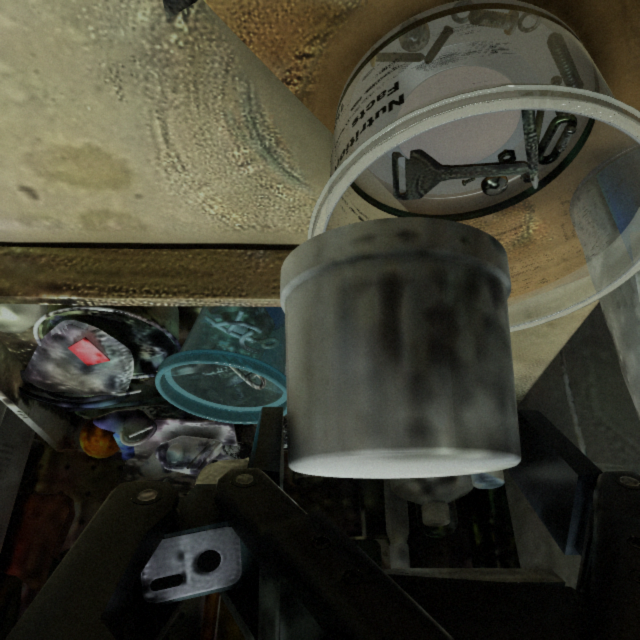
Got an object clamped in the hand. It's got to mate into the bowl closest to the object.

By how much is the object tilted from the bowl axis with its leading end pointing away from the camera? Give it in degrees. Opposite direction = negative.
-11

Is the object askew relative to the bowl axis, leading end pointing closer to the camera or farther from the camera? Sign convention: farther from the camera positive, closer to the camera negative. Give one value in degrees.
-11

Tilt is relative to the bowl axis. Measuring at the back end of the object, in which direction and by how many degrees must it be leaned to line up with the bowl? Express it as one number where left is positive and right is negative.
-2°

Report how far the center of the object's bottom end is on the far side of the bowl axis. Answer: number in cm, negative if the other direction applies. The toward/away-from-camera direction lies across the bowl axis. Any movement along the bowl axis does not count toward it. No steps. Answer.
-0.78

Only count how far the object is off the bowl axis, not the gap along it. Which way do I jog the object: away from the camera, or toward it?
away

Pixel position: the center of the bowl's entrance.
x=481, y=249

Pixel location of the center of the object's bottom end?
x=391, y=276

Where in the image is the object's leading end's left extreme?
x=285, y=288

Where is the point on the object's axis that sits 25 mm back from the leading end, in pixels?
x=396, y=351

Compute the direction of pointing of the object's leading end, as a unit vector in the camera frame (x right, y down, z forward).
[-0.01, -0.93, 0.36]

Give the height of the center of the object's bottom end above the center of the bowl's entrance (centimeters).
1.09

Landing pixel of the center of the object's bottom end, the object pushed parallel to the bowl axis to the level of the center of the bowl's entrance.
x=389, y=249

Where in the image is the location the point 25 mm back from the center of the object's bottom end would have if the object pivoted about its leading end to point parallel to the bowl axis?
x=397, y=344

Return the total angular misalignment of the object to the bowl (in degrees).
11

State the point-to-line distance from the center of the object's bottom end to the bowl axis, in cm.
3.02
